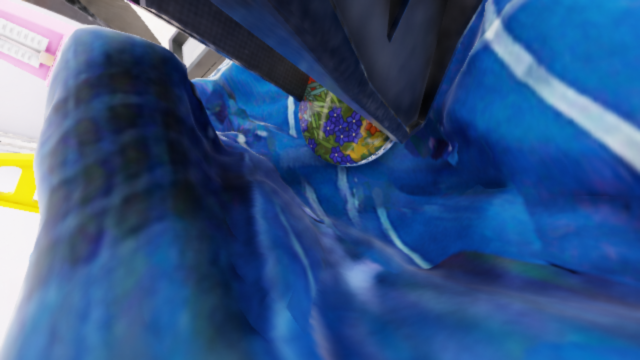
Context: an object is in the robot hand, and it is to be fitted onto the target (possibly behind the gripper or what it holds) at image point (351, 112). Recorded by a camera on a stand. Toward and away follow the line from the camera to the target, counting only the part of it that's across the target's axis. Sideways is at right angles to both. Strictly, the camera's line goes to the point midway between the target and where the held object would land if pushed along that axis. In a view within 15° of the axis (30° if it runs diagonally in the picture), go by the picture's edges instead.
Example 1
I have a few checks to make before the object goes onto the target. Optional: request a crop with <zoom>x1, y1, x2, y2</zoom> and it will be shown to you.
<zoom>220, 0, 450, 230</zoom>
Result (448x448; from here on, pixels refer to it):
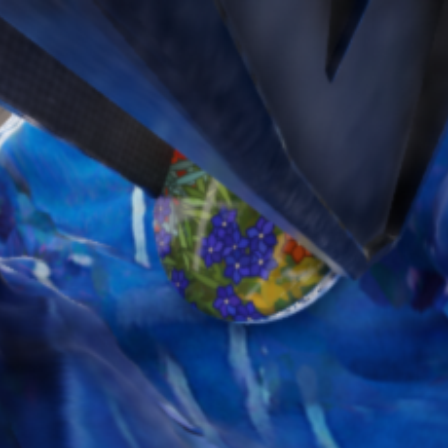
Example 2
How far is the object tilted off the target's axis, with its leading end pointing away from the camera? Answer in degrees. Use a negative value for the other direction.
4
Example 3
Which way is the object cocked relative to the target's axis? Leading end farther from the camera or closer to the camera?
farther
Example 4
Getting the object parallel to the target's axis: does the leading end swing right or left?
left
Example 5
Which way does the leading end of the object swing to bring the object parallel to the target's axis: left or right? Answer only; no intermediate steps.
left
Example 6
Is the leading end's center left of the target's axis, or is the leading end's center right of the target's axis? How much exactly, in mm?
0.4 mm right
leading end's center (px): (245, 204)
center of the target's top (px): (256, 219)
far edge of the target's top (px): (202, 162)
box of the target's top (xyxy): [169, 120, 366, 320]
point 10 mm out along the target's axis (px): (233, 195)
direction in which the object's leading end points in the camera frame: [0.63, -0.04, 0.77]
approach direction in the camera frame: [0.52, 0.18, 0.83]
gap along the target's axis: 6.5 mm
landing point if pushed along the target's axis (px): (259, 219)
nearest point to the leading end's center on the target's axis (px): (242, 204)
